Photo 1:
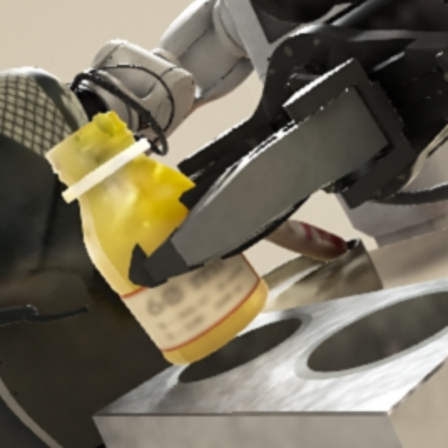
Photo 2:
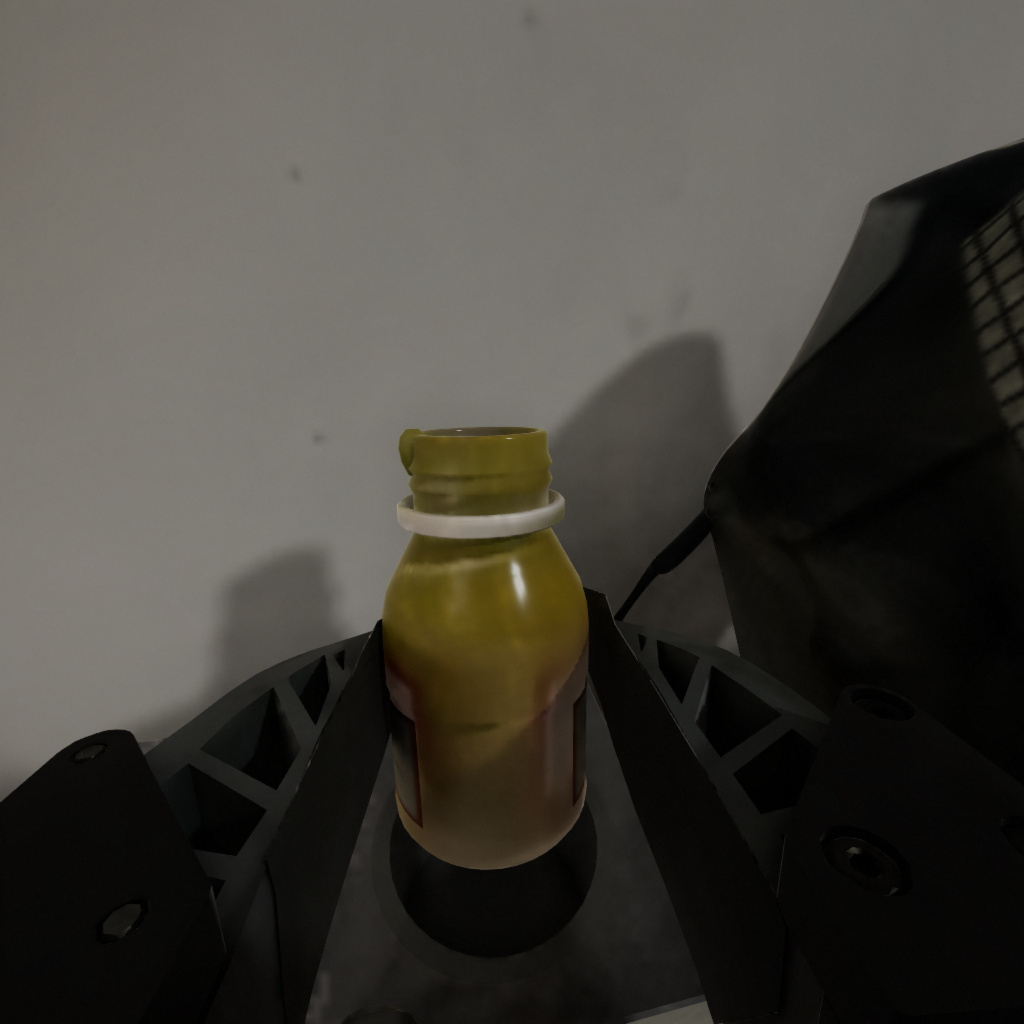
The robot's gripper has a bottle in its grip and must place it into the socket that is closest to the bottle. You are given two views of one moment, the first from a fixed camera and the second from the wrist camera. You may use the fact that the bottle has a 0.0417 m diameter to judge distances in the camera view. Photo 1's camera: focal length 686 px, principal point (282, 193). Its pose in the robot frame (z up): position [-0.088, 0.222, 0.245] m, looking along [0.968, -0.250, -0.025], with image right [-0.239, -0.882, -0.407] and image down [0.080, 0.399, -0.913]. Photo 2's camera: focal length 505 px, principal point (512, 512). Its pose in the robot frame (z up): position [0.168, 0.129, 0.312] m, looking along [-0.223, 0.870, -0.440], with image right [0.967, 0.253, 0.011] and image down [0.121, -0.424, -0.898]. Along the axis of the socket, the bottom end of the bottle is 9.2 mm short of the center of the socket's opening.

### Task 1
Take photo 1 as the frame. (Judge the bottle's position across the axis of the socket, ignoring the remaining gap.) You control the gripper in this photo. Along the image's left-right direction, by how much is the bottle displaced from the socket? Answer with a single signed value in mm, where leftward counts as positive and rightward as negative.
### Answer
+2.6 mm
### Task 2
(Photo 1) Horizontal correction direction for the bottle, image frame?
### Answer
right
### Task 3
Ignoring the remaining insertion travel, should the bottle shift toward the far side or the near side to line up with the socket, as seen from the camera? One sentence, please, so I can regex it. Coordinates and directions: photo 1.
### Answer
It should shift toward the far side.
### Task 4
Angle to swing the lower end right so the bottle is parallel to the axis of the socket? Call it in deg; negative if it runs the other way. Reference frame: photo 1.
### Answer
-11
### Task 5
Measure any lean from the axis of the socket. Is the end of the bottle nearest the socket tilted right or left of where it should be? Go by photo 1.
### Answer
right
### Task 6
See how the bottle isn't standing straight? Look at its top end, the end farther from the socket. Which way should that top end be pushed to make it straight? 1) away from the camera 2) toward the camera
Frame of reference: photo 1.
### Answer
1
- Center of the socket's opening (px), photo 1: (240, 348)
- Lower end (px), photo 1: (222, 328)
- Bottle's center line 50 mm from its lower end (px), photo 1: (135, 209)
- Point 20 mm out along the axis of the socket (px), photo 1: (216, 295)
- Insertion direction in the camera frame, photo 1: [0.41, 0.91, 0.03]
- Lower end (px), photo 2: (492, 793)
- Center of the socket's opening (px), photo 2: (494, 831)
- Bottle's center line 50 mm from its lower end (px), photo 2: (484, 583)
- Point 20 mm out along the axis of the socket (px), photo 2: (493, 772)
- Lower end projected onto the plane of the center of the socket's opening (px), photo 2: (492, 819)
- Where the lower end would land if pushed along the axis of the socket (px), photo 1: (233, 352)
